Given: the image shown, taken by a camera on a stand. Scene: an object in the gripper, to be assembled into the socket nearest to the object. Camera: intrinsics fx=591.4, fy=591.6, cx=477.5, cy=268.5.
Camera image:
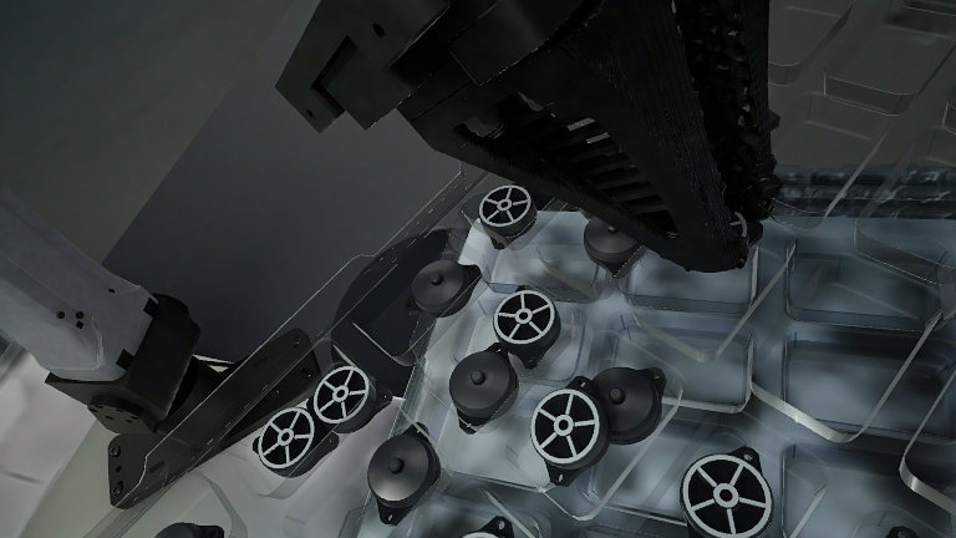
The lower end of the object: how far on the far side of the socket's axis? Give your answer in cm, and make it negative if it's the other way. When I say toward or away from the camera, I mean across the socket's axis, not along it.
0.83

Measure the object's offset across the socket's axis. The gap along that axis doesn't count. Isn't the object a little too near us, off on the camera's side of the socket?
No

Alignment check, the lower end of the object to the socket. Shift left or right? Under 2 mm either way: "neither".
neither

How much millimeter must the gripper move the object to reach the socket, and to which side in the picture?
0.7 mm to the right

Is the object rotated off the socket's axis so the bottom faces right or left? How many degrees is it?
Left, 2 degrees
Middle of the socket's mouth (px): (710, 271)
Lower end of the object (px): (708, 242)
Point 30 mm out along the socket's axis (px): (713, 195)
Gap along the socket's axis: 0.12 cm
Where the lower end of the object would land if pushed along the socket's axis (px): (708, 245)
